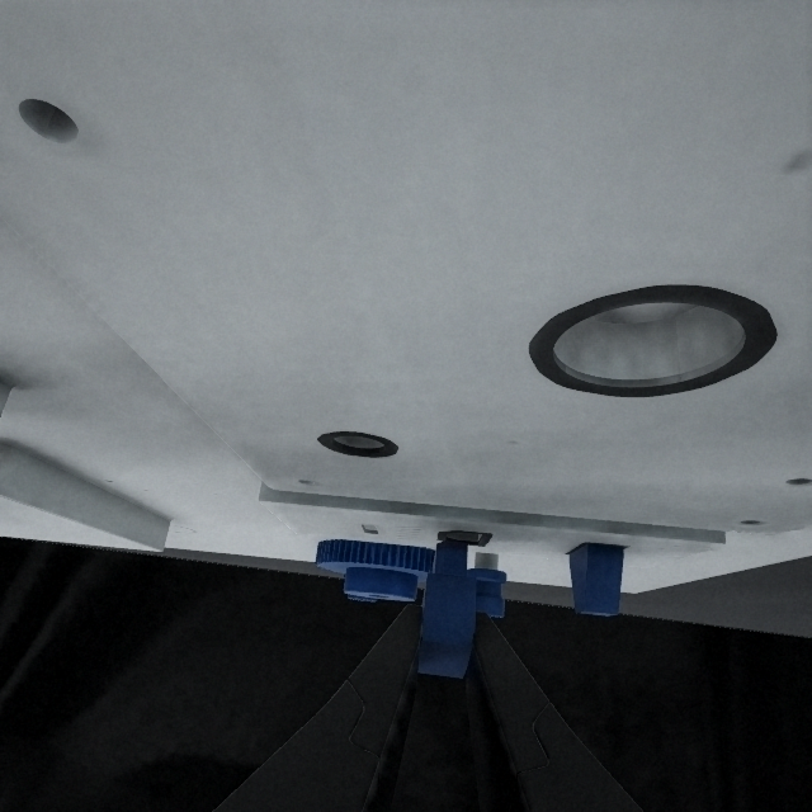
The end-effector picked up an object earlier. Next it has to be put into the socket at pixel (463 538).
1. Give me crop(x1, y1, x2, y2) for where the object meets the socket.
crop(330, 470, 570, 710)
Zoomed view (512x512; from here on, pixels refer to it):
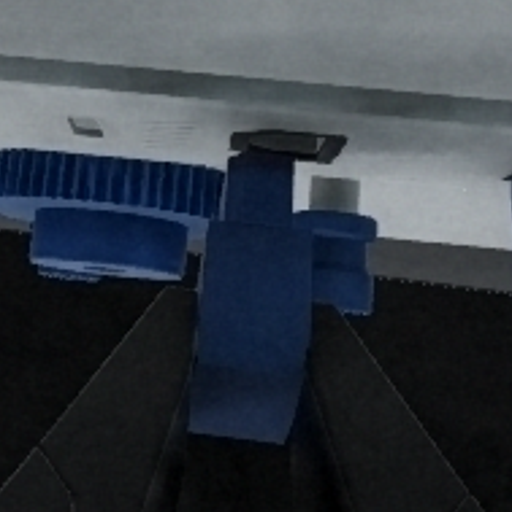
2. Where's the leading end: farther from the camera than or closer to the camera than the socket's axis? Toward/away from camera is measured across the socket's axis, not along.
closer
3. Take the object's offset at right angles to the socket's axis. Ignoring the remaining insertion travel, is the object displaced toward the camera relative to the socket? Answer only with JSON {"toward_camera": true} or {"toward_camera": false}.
{"toward_camera": true}
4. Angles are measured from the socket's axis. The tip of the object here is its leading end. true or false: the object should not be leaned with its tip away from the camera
true
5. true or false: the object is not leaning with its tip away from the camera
false
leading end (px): (254, 186)
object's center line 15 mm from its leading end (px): (248, 301)
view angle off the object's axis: 61°
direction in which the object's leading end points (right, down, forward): [0.10, -0.72, 0.68]
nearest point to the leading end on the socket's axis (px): (282, 199)
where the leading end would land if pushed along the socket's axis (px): (258, 130)
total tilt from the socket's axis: 21°
